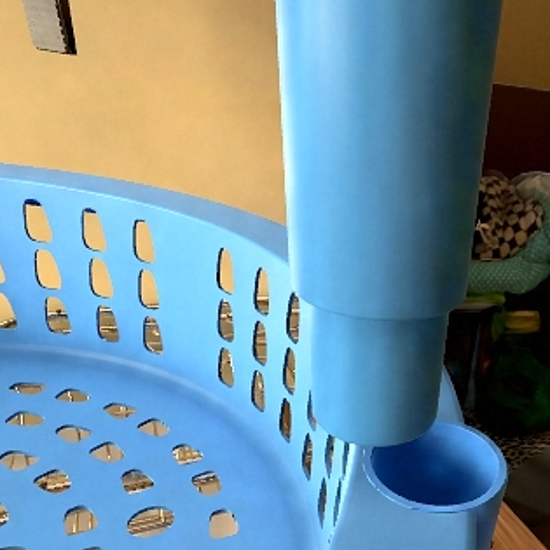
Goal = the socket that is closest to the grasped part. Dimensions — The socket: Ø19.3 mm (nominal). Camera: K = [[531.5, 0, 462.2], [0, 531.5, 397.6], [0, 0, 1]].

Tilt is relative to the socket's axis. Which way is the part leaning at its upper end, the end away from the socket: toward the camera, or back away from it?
Back away from it
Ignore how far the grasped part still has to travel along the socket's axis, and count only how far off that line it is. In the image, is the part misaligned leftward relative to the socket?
Yes
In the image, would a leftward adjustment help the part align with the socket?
No
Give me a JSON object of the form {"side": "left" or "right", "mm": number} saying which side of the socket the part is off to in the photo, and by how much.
{"side": "left", "mm": 9}
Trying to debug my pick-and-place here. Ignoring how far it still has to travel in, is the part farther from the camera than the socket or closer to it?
Closer
